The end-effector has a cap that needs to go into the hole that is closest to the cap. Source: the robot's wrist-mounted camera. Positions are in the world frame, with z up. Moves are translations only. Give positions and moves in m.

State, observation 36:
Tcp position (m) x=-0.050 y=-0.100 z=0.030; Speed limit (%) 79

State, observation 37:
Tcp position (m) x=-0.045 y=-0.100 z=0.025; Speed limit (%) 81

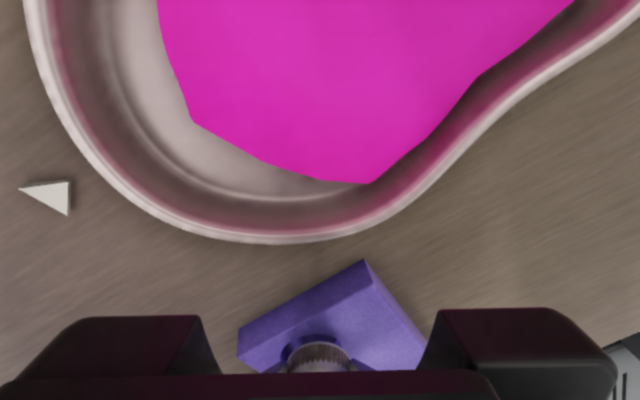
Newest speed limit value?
81%
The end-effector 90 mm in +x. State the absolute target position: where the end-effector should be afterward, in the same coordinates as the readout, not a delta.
x=0.045 y=-0.100 z=0.025
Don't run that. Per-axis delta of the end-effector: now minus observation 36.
x=0.005 y=0.000 z=-0.005
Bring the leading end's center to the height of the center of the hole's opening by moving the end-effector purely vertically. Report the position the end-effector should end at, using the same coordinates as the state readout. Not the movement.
x=-0.045 y=-0.100 z=0.019
